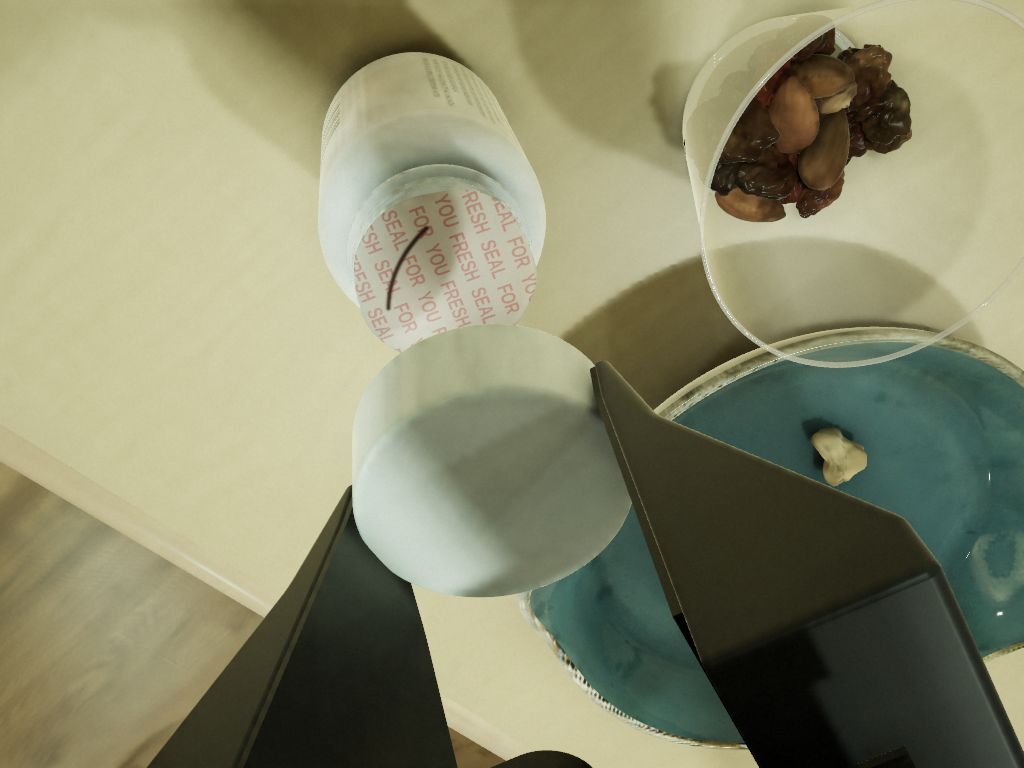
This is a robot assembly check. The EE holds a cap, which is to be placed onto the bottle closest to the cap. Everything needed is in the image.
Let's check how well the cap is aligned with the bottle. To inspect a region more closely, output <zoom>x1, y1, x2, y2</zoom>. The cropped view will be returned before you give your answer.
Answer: <zoom>240, 0, 830, 590</zoom>
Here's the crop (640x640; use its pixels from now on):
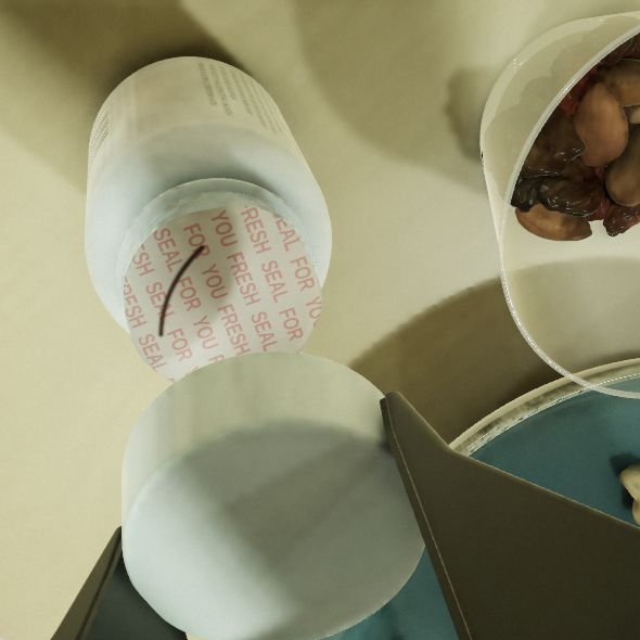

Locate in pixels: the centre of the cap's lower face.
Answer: (266, 470)

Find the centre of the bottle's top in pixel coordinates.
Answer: (225, 304)

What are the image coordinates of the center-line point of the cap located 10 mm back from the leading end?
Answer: (273, 513)

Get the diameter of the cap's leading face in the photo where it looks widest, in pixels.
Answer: 285

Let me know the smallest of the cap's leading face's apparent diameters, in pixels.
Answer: 221

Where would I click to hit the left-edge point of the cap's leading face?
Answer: (126, 499)

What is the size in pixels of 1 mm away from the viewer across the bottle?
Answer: 4.9

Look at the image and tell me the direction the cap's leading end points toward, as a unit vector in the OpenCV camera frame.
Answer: [-0.12, -0.58, 0.80]

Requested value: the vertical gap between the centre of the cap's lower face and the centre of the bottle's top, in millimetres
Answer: 40.3

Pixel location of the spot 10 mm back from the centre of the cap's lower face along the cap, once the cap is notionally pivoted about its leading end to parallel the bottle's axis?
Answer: (275, 509)

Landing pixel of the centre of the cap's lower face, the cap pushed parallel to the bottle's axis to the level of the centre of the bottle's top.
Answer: (238, 350)

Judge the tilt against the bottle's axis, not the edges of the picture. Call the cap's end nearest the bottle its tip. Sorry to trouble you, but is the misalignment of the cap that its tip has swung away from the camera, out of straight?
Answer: No

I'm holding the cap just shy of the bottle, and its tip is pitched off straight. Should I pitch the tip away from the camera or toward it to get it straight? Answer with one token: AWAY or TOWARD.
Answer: AWAY

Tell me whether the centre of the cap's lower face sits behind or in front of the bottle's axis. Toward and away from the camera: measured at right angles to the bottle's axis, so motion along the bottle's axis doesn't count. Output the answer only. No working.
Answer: Behind
